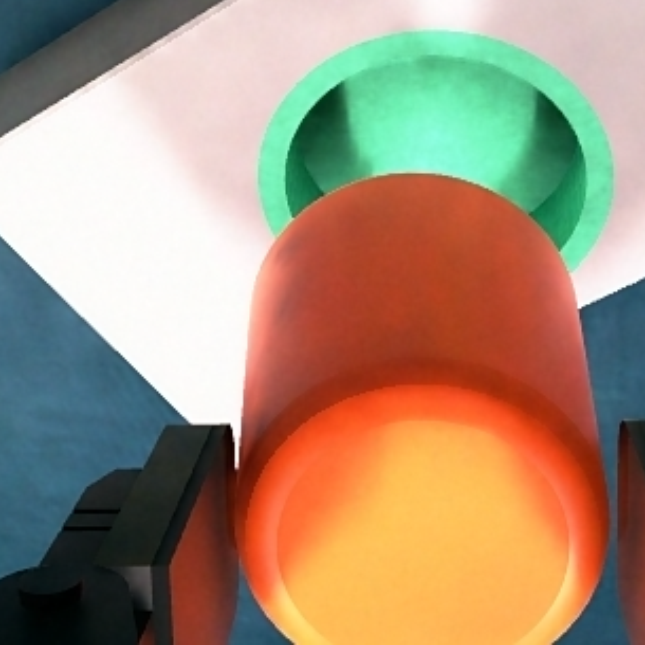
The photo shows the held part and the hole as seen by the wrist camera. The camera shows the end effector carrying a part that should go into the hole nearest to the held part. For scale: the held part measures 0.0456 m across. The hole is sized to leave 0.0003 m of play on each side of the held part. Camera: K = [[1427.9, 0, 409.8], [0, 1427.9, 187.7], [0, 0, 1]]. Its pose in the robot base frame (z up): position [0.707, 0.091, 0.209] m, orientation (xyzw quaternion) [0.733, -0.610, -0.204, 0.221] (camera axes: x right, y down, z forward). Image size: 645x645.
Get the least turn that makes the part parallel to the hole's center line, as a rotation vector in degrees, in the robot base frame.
[1, -15, 0]

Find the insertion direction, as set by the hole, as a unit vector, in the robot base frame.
[0.00, 0.00, -1.00]

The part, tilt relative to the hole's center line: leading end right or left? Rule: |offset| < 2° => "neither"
neither

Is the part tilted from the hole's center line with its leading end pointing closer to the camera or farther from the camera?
farther

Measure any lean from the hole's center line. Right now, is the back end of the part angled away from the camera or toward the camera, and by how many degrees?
Toward the camera, 15 degrees

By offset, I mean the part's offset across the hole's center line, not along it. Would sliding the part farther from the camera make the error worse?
Yes

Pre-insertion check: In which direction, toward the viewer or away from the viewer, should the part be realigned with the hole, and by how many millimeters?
Toward the viewer, 4.0 mm

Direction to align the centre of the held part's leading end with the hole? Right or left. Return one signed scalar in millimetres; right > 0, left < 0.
2.4

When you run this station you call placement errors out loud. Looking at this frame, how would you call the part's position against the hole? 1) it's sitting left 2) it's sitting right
1

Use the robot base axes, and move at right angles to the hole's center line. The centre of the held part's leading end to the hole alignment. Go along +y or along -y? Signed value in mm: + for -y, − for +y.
1.8

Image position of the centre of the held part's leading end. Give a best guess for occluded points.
(413, 326)

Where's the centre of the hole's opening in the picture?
(435, 186)

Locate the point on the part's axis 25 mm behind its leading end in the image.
(412, 414)

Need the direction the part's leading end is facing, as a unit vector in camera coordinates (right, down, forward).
[0.01, -0.34, 0.94]

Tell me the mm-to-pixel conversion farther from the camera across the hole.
5.3

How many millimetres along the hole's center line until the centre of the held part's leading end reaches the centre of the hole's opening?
28.3 mm

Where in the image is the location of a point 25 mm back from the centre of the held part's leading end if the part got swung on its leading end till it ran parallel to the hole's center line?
(407, 457)

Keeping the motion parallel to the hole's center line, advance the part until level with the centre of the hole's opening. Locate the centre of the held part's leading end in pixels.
(418, 207)
